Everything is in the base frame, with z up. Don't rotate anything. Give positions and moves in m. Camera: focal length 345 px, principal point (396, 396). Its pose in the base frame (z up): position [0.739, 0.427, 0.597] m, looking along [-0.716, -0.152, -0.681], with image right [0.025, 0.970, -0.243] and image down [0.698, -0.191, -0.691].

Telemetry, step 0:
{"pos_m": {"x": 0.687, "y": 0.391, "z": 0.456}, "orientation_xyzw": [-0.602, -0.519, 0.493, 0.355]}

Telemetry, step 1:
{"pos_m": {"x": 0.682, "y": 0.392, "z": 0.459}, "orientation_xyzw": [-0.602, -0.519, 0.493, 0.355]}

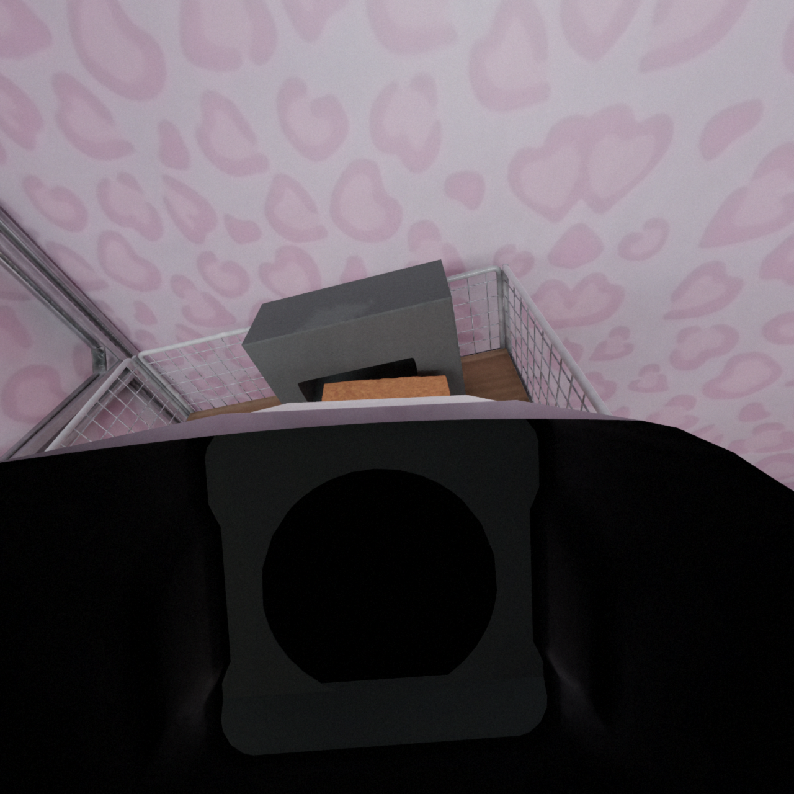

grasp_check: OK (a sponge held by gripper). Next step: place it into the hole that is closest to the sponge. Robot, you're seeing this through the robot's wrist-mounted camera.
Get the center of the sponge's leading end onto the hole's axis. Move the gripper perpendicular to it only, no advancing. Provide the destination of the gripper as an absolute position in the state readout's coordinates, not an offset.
{"x": 0.682, "y": 0.375, "z": 0.456}
